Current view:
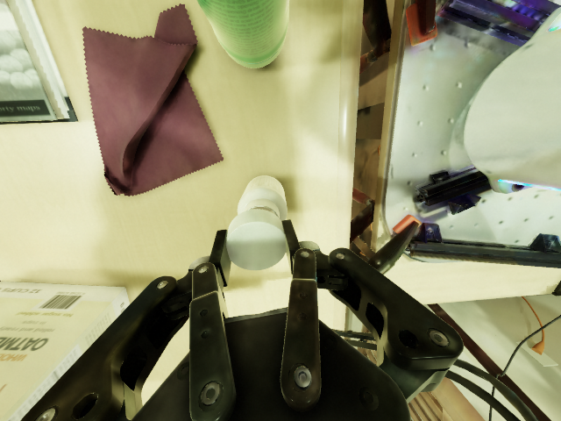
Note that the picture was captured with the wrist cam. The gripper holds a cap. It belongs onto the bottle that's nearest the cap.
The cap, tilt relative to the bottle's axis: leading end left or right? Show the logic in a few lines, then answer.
Leading end at (256, 233)
10 mm back along its center line: (256, 241)
If it were straight, that would be at (255, 239)
The difference has a component of 1.7 px right
At about 1.34 px/mm, that's 1.7 / 1.34 = 1.3 mm
Its tail end leans asin(1.3 / 10) = 7° that way, so its leading end points left
Answer: Left
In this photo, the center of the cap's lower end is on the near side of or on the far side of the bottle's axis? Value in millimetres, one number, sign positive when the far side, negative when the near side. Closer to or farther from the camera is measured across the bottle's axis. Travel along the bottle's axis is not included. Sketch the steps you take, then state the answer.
Leading end at (256, 233), bottle at (260, 223)
Gap along the axis ≈ 18.7 mm
Pushed straight on, it lands at (258, 223)
Its miss has a component of 0.4 px to the far side
Scale that way ≈ 1.02 px/mm
Offset = 0.4 / 1.02 = 0.4 mm
Answer: 0.4
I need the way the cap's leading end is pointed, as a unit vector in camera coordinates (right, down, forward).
[-0.14, -0.47, 0.87]
